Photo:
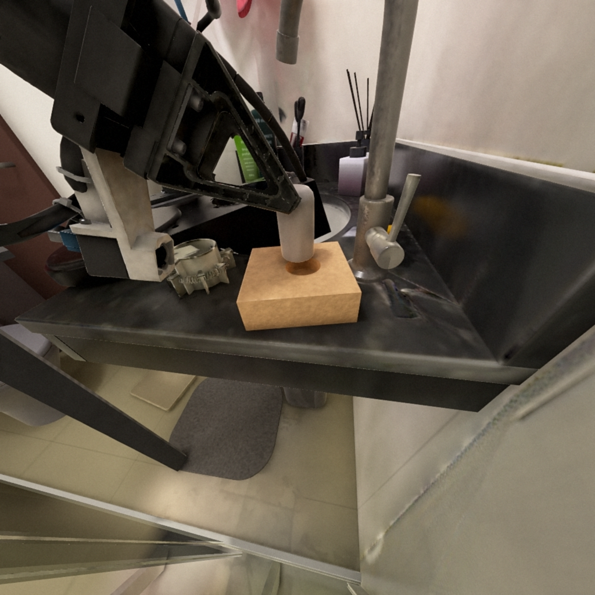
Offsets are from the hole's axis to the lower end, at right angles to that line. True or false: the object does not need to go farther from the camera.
True

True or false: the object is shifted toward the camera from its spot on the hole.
False

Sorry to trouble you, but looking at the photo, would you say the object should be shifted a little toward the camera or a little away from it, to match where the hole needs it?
toward

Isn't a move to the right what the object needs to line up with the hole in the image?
Yes

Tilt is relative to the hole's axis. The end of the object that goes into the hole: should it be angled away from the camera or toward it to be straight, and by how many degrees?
Toward the camera, 6.0°

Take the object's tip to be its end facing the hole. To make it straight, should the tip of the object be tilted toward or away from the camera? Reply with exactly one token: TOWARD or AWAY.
TOWARD
